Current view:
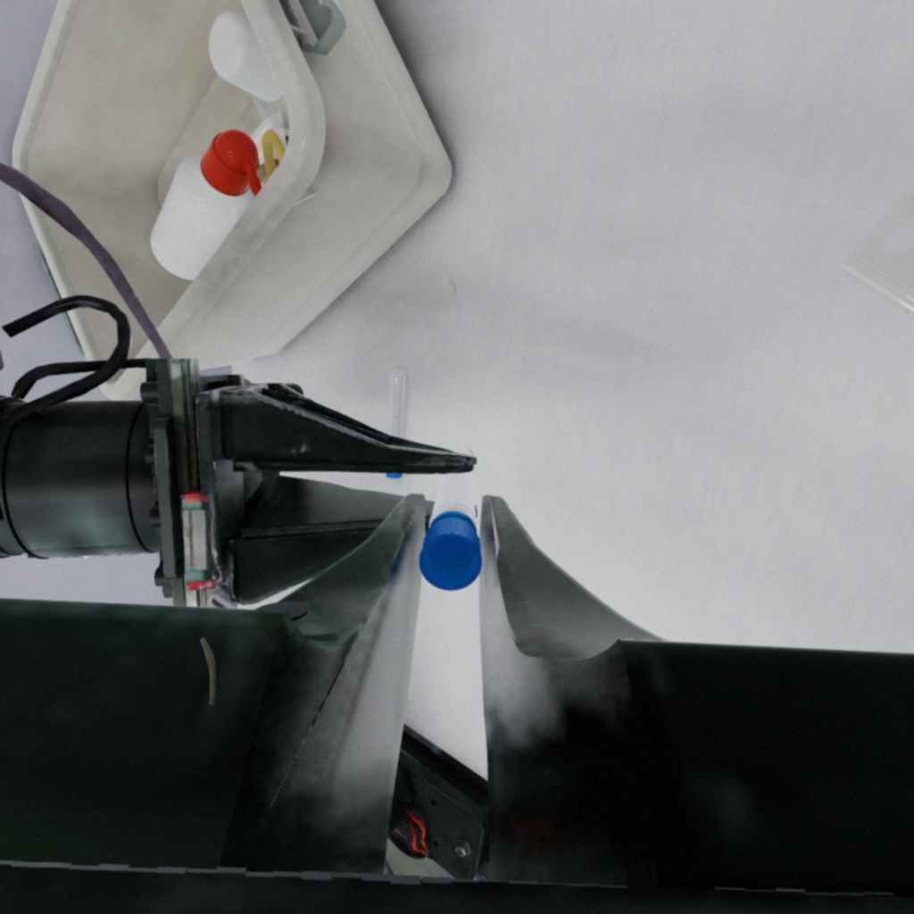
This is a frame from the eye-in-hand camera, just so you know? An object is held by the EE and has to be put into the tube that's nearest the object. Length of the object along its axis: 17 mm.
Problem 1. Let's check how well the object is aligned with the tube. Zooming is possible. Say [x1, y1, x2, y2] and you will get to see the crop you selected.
[380, 450, 520, 590]
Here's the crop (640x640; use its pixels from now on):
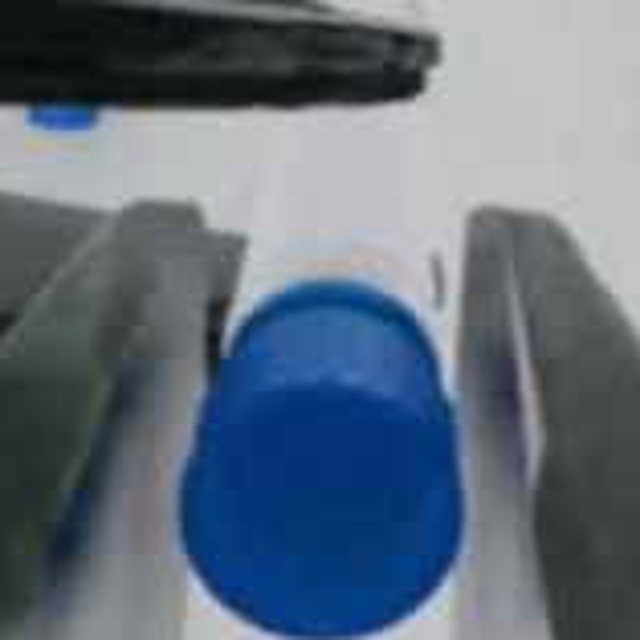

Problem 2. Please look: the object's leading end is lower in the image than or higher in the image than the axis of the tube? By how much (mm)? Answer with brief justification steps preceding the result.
Leading end at (332, 369), tube at (331, 350)
Gap along the axis ≈ 13.4 mm
Pushed straight in, it lands at (338, 305)
Its miss has a component of 44.7 px toward the top of the picture
Scale that way ≈ 17.53 px/mm
Offset = 44.7 / 17.53 = 2.5 mm
Answer: 2.5 mm higher

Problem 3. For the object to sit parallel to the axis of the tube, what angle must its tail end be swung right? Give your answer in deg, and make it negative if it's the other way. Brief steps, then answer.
Leading end at (332, 369)
10 mm back along its center line: (325, 452)
If it were straight, that would be at (328, 425)
The difference has a component of 2.7 px left
At about 21.22 px/mm, that's 2.7 / 21.22 = 0.1 mm
Its tail end leans asin(0.1 / 10) = 1° that way, so its leading end points right
Answer: +1

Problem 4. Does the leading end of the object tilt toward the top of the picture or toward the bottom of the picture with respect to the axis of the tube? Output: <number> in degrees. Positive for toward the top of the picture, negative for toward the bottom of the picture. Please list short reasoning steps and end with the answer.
Leading end at (332, 369)
10 mm back along its center line: (325, 452)
If it were straight, that would be at (328, 425)
The difference has a component of 27.0 px toward the bottom of the picture
At about 20.56 px/mm, that's 27.0 / 20.56 = 1.3 mm
Its tail end leans asin(1.3 / 10) = 7° that way, so its leading end points toward the top of the picture
Answer: +7

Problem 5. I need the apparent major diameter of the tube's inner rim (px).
205

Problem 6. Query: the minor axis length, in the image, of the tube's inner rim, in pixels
196

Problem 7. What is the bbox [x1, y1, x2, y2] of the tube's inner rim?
[230, 250, 434, 449]

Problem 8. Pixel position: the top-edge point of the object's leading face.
(332, 267)

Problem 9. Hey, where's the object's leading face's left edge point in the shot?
(224, 368)

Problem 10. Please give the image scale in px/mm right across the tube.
18.0

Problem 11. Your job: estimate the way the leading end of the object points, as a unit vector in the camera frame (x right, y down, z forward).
[0.03, -0.27, 0.96]

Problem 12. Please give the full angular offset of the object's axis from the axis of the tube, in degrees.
8
